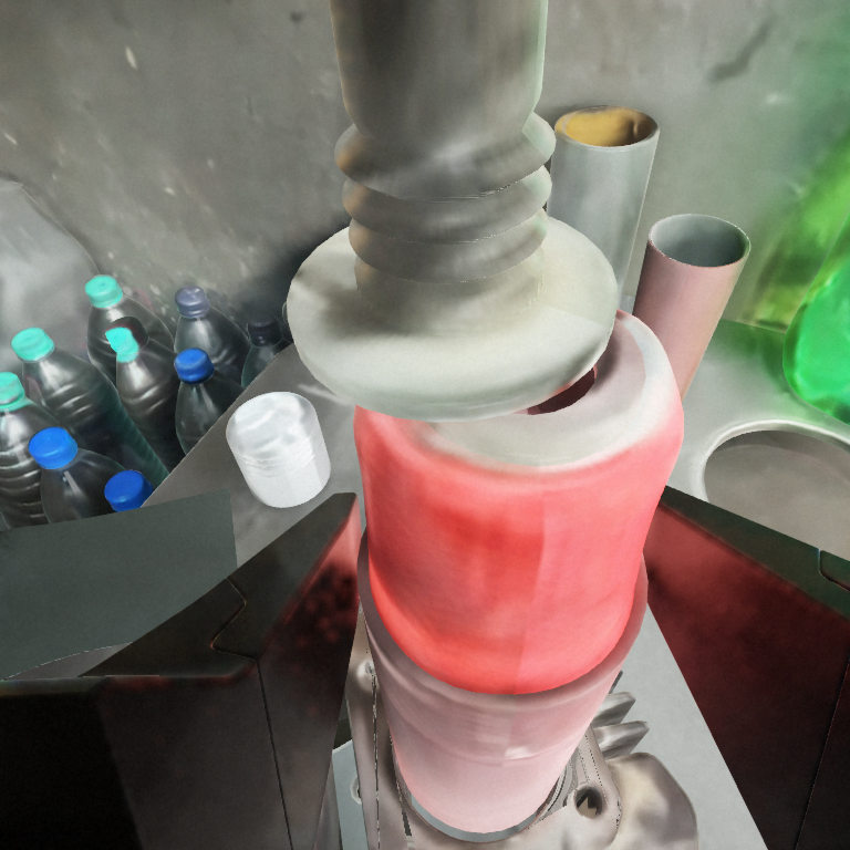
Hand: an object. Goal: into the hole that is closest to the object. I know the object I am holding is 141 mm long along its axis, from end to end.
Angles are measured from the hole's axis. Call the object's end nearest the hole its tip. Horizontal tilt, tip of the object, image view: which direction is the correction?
Right
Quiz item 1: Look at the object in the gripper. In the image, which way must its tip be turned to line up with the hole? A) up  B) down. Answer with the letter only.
A
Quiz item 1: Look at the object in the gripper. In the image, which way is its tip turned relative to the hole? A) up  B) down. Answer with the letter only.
B
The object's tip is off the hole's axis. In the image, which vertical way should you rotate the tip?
Up
